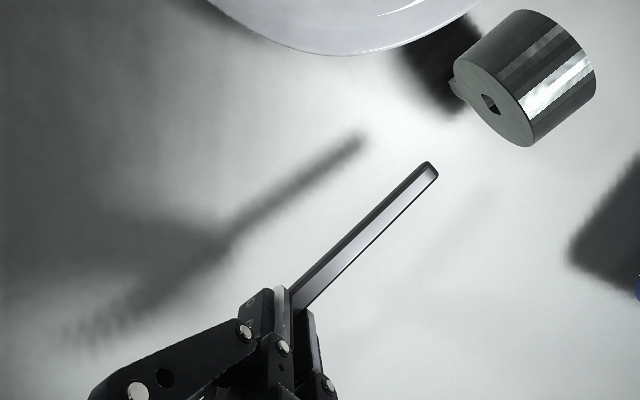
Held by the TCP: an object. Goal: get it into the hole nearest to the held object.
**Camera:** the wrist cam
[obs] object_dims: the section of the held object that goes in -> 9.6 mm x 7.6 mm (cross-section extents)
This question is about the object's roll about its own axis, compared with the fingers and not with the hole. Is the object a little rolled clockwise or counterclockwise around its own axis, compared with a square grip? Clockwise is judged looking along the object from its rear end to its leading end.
Counterclockwise
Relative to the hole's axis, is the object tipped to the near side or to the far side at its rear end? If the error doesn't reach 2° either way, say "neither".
Near side
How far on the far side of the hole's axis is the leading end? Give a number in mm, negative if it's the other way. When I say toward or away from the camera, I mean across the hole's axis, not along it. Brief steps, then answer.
Leading end at [433, 166], hole at [490, 104]
Gap along the axis ≈ 37.6 mm
Pushed straight in, it lands at [500, 112]
Its miss has a component of 2.2 px to the near side
Scale that way ≈ 0.74 px/mm
Offset = 2.2 / 0.74 = 3.0 mm
Answer: -3.0
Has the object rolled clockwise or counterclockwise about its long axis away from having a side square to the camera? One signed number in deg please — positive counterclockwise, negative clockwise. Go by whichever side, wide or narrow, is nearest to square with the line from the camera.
-20
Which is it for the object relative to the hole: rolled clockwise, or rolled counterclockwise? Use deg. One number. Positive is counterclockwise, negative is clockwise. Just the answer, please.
14
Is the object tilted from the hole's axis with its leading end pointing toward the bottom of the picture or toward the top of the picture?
Up
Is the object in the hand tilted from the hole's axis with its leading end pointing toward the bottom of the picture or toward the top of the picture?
Up
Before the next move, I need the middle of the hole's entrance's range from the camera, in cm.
20.9 cm
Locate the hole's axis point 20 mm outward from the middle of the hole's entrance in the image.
[455, 133]
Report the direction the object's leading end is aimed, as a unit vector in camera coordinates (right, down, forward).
[0.72, -0.69, 0.03]
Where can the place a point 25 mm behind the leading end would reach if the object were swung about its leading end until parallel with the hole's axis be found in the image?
[390, 201]
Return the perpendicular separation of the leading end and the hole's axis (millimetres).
6.1
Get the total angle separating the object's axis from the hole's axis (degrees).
10
